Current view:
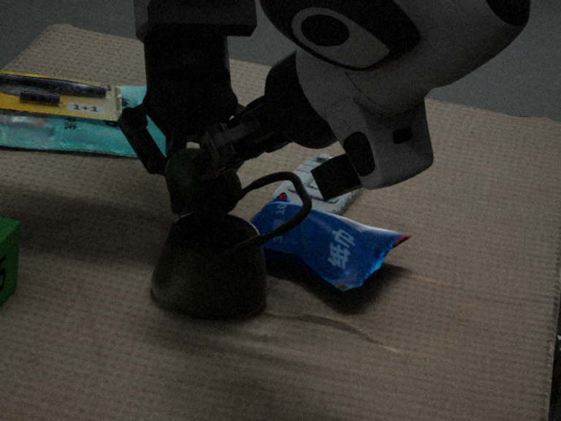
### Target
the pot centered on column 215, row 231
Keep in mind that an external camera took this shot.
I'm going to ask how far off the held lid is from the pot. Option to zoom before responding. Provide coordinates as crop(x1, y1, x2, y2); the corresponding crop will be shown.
crop(70, 120, 280, 330)
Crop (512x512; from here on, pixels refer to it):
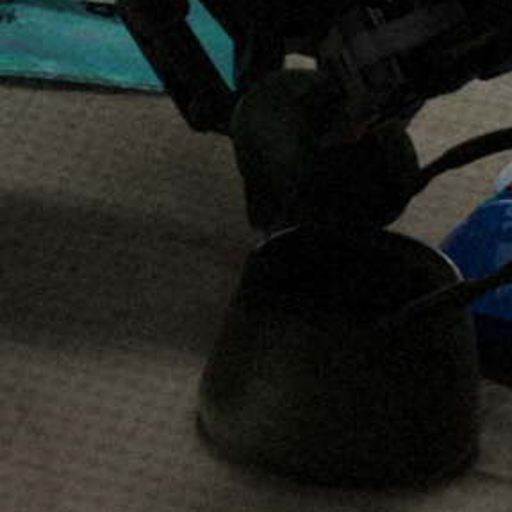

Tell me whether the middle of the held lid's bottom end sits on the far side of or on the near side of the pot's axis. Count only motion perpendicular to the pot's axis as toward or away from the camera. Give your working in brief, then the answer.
Bottom at (312,171), pot at (355,271)
Gap along the axis ≈ 43.2 mm
Pushed straight in, it lands at (299,284)
Its miss has a component of 20.0 px to the near side
Scale that way ≈ 1.36 px/mm
Offset = 20.0 / 1.36 = 14.7 mm
Answer: Near side

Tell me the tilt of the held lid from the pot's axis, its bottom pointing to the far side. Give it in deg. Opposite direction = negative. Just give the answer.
18

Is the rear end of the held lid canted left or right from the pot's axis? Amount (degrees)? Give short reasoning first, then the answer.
Bottom at (312,171)
10 mm back along its center line: (324,152)
If it were straight, that would be at (315,144)
The difference has a component of 10.0 px right
At about 3.0 px/mm, that's 10.0 / 3.0 = 3.3 mm
Its rear end leans asin(3.3 / 10) = 19° that way, so its bottom points left
Answer: Right, 19 deg

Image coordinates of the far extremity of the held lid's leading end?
(327,117)

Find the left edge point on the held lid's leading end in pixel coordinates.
(235,142)

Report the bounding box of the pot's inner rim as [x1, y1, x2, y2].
[255, 224, 455, 319]

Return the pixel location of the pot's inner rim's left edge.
(254,259)

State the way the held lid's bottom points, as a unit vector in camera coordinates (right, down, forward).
[-0.43, 0.62, 0.65]

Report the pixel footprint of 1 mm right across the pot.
2.9

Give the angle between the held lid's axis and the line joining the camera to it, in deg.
48 deg
